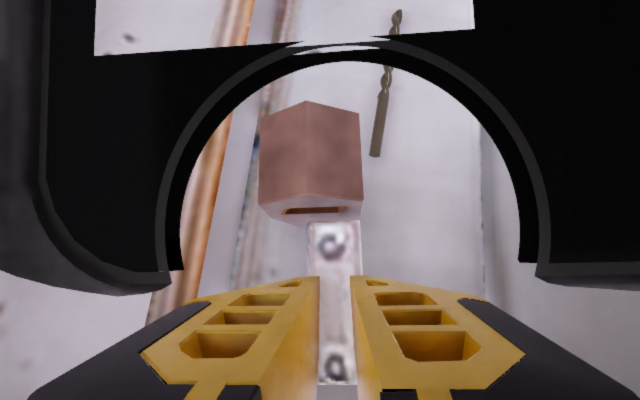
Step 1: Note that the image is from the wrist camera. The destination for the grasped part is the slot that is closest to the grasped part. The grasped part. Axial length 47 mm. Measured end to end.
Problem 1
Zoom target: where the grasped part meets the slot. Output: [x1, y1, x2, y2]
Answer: [210, 100, 510, 400]
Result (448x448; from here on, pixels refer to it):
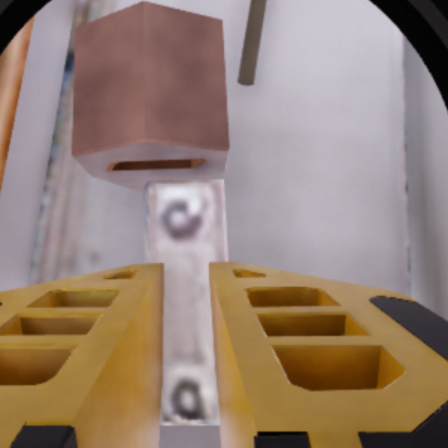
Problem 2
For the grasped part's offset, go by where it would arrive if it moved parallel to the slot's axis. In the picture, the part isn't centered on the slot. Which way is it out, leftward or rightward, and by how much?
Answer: Rightward, 5.6 mm
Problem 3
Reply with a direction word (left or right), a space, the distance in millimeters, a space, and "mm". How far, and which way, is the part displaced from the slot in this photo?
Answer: right 5.6 mm
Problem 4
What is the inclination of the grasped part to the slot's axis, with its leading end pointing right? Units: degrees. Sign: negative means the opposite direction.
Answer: -1
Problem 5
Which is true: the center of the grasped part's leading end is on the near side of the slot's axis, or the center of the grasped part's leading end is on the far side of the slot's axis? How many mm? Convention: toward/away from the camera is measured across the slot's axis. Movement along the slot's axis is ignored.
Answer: 0.3 mm to the far side
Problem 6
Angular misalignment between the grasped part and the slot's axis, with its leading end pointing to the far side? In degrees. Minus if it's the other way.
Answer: -6
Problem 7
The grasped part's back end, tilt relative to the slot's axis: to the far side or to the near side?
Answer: far side
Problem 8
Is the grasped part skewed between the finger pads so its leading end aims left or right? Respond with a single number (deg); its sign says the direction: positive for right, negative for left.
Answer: 0
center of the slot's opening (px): [154, 165]
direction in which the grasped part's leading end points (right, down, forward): [-0.03, -0.99, 0.16]
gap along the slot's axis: 3.1 mm
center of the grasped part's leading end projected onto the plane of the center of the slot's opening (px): [181, 164]
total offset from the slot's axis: 5.6 mm
